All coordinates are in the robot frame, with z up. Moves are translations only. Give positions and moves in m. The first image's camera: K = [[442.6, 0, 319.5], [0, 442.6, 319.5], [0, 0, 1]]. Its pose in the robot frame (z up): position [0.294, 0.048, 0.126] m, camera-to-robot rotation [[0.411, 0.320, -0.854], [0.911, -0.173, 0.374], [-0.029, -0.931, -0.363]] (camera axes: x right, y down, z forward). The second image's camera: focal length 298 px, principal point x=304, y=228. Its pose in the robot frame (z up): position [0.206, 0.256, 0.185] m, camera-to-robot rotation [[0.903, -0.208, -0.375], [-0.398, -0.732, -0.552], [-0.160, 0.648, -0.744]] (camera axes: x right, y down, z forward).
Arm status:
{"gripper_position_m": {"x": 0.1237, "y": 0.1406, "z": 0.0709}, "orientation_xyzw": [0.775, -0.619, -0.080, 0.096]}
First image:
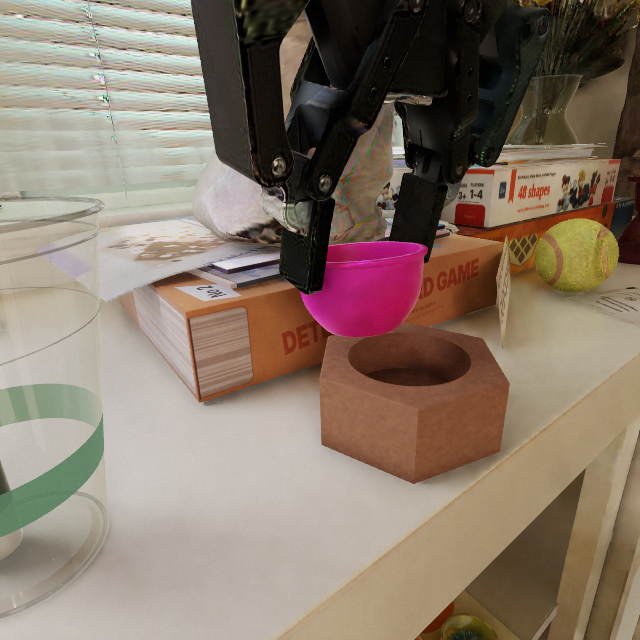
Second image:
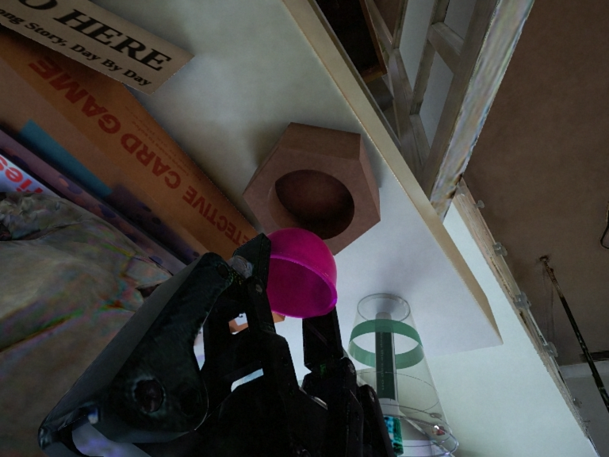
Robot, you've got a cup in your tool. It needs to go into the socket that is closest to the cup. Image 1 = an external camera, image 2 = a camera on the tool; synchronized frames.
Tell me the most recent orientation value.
[0.775, -0.619, -0.080, 0.096]
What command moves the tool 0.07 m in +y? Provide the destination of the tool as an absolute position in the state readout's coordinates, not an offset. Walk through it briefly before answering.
Now at {"x": 0.1237, "y": 0.1406, "z": 0.0709}
Move by {"x": 0.0000, "y": 0.0700, "z": 0.0000}
x: 0.1237 + 0.0000 = 0.1237
y: 0.1406 + 0.0700 = 0.2106
z: 0.0709 + 0.0000 = 0.0709
=> {"x": 0.1237, "y": 0.2106, "z": 0.0709}
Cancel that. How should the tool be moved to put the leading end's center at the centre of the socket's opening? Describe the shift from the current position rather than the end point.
{"x": 0.0121, "y": 0.0175, "z": -0.0142}
